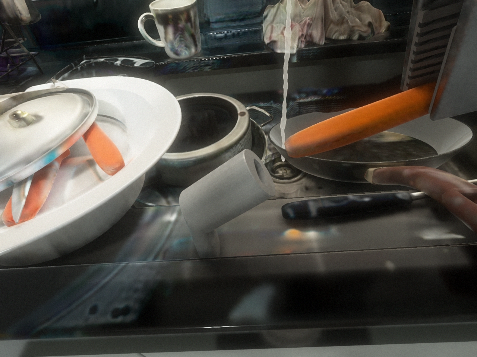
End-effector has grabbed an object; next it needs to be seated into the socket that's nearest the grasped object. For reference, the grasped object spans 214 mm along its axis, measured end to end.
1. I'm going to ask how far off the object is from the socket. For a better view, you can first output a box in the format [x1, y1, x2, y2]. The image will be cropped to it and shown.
[220, 50, 400, 230]
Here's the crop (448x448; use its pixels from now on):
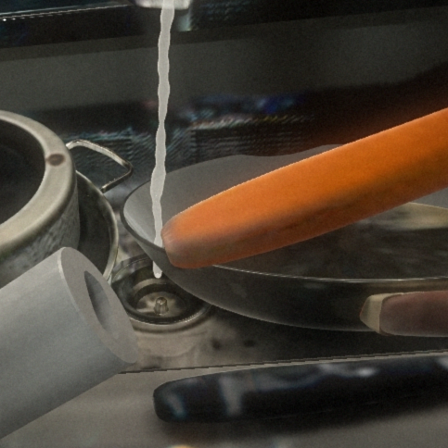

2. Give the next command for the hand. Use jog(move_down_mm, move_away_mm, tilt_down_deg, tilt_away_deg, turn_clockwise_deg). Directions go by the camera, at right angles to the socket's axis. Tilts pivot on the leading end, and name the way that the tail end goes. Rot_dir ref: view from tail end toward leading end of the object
jog(2.9, -3.7, -12, -11, 0)

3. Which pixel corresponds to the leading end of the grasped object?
(165, 248)

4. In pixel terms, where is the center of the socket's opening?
(101, 304)

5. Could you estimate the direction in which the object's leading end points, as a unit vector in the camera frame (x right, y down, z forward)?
[-0.93, 0.33, 0.17]

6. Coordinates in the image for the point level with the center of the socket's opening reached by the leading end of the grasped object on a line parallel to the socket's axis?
(98, 290)

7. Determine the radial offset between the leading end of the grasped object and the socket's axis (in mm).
5 mm
